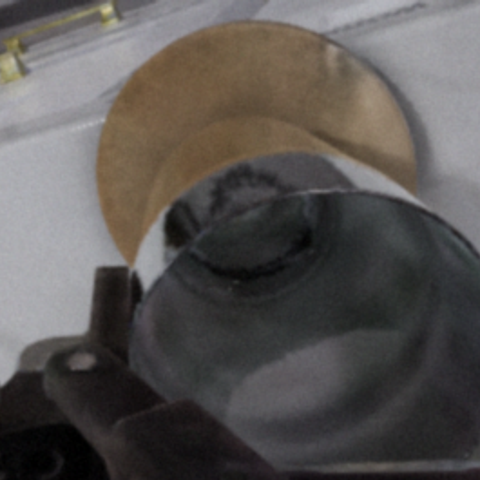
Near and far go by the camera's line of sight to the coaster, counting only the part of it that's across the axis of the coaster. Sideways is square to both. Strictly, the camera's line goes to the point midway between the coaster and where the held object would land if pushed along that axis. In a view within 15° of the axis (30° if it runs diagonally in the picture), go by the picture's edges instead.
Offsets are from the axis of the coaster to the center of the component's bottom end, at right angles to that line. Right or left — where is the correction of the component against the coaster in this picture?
Left

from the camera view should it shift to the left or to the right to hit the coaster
to the left

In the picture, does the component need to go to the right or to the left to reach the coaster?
It needs to go to the left.

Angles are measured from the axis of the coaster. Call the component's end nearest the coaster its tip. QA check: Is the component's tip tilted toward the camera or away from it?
The tip is tilted 12° away from the camera.

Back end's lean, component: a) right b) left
a

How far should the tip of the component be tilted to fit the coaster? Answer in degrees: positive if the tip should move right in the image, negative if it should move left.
+14°

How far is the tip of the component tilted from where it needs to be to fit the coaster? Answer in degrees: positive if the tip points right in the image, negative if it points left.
-14°
